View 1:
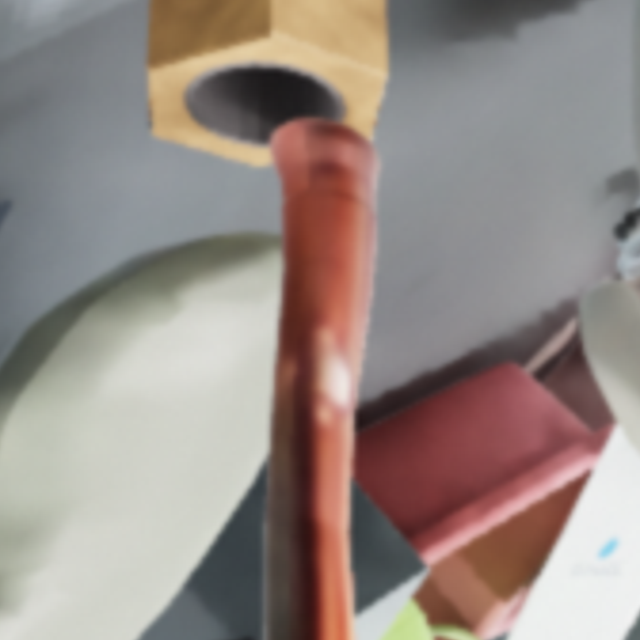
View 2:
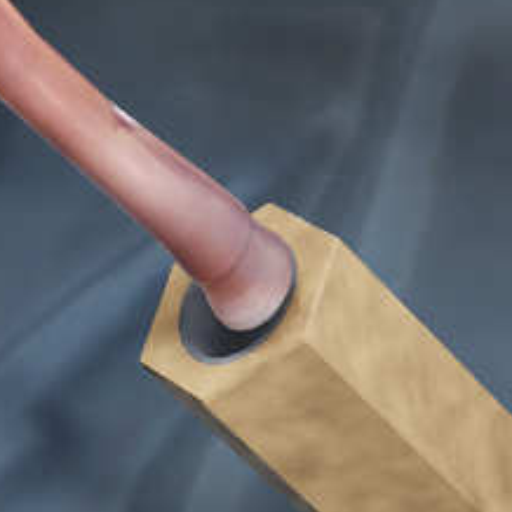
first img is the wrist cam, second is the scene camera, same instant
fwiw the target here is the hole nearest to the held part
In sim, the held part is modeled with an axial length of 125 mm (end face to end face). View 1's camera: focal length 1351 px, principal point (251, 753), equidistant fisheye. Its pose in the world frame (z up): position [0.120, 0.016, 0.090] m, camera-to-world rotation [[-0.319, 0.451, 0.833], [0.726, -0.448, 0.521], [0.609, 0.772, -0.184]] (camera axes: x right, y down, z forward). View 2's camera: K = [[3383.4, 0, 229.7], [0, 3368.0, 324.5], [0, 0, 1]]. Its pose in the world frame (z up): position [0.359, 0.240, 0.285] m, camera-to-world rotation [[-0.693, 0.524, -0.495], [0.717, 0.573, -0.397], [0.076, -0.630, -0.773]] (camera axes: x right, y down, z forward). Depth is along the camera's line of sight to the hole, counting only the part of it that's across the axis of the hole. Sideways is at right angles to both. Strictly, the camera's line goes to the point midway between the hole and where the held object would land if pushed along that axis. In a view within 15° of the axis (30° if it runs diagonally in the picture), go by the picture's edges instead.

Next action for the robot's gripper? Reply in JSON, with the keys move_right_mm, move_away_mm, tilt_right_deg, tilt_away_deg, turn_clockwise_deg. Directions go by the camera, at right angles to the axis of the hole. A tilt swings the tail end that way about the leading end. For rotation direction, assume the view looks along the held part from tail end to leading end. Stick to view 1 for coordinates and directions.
{"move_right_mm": -5.5, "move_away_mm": -1.8, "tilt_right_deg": 0, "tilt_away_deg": 0, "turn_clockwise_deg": 0}
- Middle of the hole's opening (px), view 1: (264, 107)
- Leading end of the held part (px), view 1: (323, 140)
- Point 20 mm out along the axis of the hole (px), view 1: (261, 297)
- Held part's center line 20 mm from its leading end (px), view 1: (322, 332)
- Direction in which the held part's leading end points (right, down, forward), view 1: [0.02, -1.00, 0.06]
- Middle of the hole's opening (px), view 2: (235, 299)
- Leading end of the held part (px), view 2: (260, 290)
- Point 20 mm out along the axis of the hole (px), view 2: (117, 185)
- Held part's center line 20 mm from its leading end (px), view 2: (140, 174)
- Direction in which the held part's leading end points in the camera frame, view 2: [0.58, 0.55, 0.60]
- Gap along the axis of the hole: 2.6 mm
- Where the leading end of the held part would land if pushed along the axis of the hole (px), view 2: (275, 305)
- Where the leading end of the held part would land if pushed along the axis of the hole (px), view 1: (323, 117)
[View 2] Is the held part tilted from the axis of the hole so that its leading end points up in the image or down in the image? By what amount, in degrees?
0°
